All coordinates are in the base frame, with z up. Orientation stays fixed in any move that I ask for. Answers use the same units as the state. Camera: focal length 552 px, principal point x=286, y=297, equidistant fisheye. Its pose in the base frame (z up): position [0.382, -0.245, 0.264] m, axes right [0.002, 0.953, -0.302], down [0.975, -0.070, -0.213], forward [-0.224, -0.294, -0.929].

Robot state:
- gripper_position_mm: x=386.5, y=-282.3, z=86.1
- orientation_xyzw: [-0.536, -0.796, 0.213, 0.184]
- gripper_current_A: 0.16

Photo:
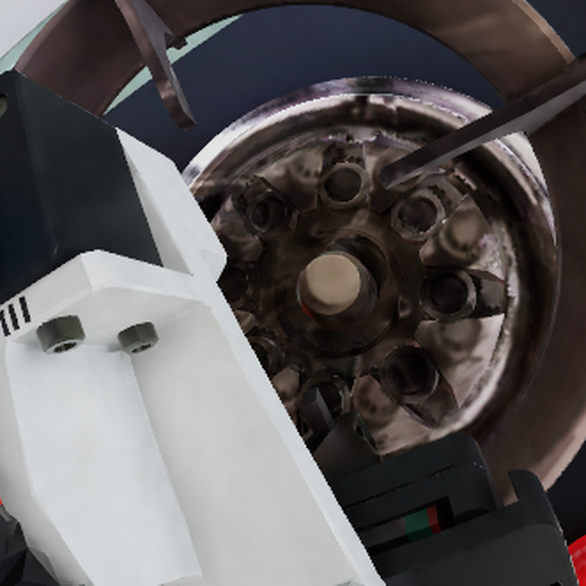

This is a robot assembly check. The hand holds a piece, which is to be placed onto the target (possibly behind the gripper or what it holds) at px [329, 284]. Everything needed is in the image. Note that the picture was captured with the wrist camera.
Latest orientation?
[-0.536, -0.796, 0.213, 0.184]
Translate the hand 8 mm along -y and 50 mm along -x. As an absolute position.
x=336.5, y=-290.3, z=86.1
